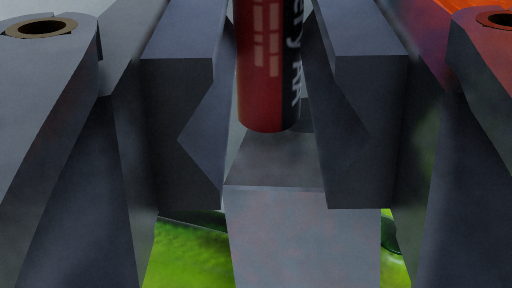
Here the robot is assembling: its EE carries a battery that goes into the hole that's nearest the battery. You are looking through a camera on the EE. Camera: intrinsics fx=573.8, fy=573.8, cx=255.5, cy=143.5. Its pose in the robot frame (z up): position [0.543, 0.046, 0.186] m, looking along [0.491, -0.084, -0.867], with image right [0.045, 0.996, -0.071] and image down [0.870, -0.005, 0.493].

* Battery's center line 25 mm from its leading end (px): [268, 17]
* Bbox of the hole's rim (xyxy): [273, 96, 354, 133]
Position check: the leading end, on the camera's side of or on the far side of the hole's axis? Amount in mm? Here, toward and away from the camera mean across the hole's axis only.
Camera's side, 5.3 mm
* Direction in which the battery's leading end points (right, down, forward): [0.02, 0.81, 0.58]
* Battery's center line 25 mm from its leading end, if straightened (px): [258, 12]
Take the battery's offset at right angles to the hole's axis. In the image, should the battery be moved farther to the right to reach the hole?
Yes
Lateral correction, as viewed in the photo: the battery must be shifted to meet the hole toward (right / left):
Right
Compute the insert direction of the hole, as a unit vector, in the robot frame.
[1.00, 0.05, 0.00]
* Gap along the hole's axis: 1.6 mm
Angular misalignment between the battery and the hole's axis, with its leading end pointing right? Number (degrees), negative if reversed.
-5
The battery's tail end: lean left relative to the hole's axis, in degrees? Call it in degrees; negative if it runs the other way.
-5
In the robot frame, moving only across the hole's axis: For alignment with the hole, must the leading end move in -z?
Yes
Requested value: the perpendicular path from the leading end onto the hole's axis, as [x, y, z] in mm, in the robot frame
[-0.5, 10.1, -5.8]
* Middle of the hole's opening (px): [313, 113]
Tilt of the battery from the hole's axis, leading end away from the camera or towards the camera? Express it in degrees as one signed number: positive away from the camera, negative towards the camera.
+6
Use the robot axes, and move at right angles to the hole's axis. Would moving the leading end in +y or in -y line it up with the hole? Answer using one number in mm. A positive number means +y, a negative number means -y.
+10.1
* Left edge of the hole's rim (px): [273, 116]
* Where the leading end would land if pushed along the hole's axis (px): [269, 127]
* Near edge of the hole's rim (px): [316, 132]
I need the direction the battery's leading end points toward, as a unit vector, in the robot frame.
[0.99, -0.04, -0.11]
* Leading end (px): [268, 121]
